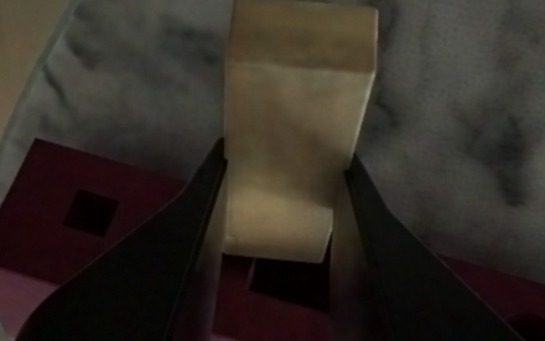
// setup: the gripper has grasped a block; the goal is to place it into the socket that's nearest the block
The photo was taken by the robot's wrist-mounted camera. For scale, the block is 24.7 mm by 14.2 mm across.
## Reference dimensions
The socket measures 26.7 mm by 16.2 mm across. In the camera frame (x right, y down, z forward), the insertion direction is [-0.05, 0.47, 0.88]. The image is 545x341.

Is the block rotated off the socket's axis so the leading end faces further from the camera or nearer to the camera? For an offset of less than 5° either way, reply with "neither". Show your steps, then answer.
If it were straight, the block would be seen about 30° from end-on
It's seen about 27° from end-on
Its back end leans 30 - 27 = 3° nearer to the camera, so its leading end points further from the camera
Answer: neither
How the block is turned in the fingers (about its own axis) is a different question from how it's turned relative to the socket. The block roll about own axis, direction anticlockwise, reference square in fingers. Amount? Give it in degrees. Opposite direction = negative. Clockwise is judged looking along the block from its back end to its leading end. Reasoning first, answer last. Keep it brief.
Across its leading end, its midline runs from (225, 229) to (324, 239)
Square in the fingers, that would run from (225, 230) to (324, 238)
So it's rolled about 1° clockwise
Answer: -1
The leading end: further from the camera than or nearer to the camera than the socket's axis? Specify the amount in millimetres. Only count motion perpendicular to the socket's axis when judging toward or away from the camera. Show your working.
Leading end at (274, 234), socket at (304, 275)
Gap along the axis ≈ 5.1 mm
Pushed straight in, it lands at (272, 244)
Its miss has a component of 21.8 px further from the camera
Scale that way ≈ 3.5 px/mm
Offset = 21.8 / 3.5 = 6.2 mm
Answer: 6.2 mm further
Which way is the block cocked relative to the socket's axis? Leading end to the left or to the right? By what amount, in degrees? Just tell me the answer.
2° right
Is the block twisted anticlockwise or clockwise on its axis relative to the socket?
Anticlockwise
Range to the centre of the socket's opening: 20.6 cm
